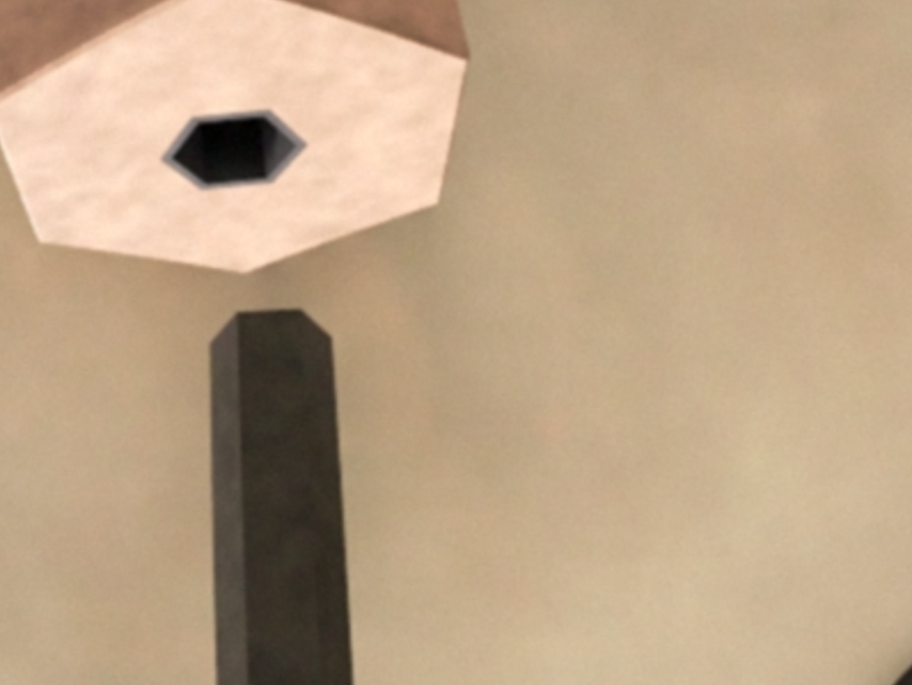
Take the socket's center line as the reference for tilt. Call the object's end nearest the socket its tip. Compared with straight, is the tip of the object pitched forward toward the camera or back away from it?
The tip is pitched back away from the camera.
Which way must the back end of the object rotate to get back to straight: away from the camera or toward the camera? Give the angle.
Away from the camera, 7°
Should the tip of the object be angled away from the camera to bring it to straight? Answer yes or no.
no
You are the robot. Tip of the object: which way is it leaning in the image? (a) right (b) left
a
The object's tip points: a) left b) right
b
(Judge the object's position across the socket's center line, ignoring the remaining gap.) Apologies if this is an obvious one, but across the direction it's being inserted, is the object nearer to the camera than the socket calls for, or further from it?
nearer
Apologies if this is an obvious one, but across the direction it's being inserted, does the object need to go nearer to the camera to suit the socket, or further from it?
further
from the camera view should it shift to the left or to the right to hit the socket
to the left
